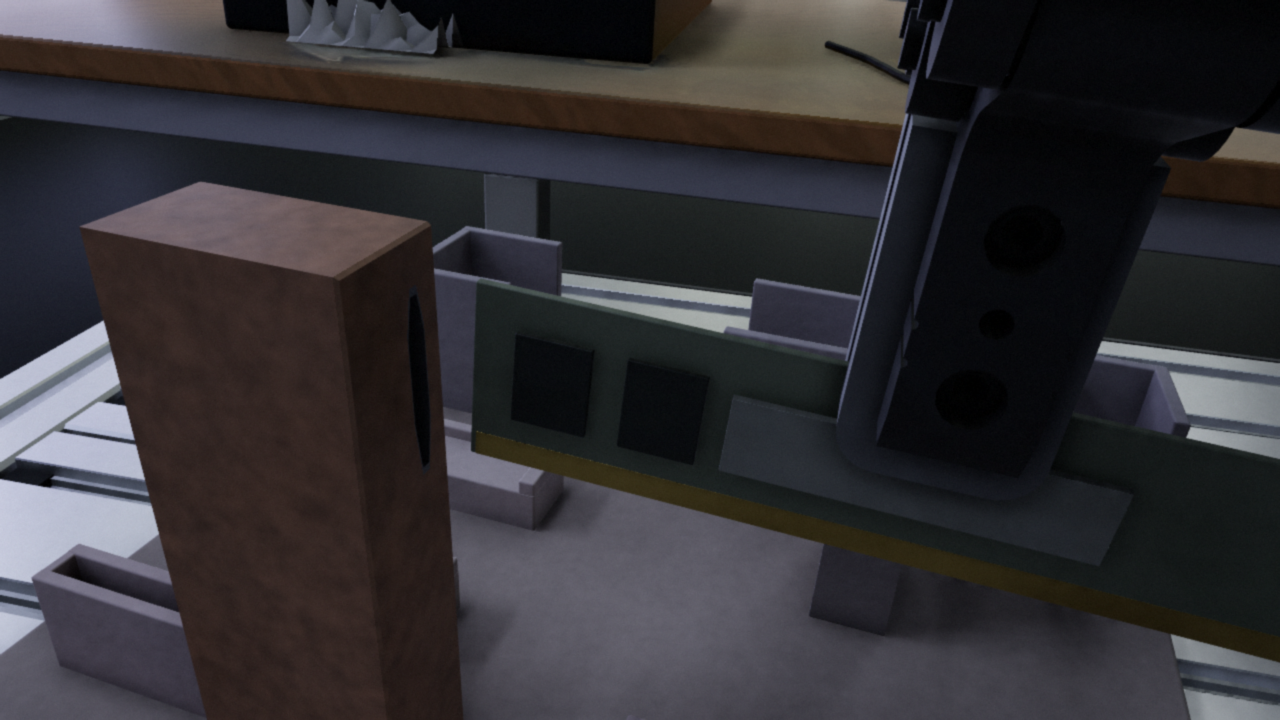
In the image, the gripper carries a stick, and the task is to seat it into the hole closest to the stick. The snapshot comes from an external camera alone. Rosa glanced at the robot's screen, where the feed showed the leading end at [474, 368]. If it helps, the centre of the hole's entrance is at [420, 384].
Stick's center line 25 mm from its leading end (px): [662, 414]
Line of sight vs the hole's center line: 62°
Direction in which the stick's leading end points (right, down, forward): [-0.96, -0.23, 0.16]
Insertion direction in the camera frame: [-0.94, -0.20, 0.27]
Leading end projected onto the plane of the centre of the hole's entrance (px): [417, 356]
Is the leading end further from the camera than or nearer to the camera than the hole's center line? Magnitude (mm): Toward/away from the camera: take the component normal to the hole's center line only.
Nearer, 2.4 mm
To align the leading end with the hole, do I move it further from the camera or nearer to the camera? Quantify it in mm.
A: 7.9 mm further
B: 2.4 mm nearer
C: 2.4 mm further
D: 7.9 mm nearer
C
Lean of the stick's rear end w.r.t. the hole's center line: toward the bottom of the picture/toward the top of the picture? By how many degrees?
Down, 1°
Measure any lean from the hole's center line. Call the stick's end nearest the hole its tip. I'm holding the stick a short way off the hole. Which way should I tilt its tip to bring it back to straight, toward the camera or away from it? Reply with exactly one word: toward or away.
away
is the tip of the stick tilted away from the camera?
no
